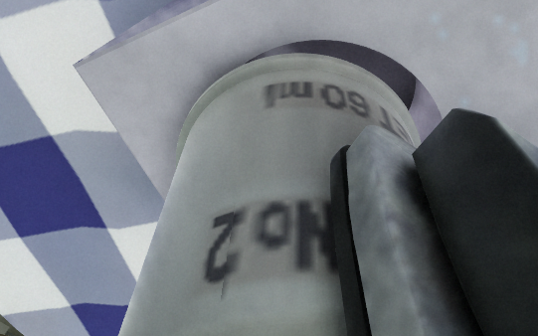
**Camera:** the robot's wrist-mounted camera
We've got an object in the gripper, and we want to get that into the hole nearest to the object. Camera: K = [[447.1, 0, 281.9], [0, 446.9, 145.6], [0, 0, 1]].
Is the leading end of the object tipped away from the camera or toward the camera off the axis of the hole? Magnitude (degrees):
0.0 degrees
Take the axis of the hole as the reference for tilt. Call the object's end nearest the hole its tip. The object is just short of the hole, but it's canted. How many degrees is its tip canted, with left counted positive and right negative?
+5.2°
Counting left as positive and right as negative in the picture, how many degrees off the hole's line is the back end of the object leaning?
-5.2°
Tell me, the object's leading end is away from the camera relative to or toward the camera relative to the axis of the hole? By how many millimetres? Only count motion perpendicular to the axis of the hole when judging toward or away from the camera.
Away, 0.4 mm
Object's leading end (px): [298, 168]
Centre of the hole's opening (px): [320, 159]
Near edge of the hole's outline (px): [334, 40]
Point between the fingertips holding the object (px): [307, 294]
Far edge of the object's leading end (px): [289, 257]
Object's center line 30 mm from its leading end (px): [300, 290]
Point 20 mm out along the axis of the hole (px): [315, 225]
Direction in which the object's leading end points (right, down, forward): [0.02, -0.50, 0.87]
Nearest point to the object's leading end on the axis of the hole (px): [319, 168]
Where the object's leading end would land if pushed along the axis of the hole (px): [299, 159]
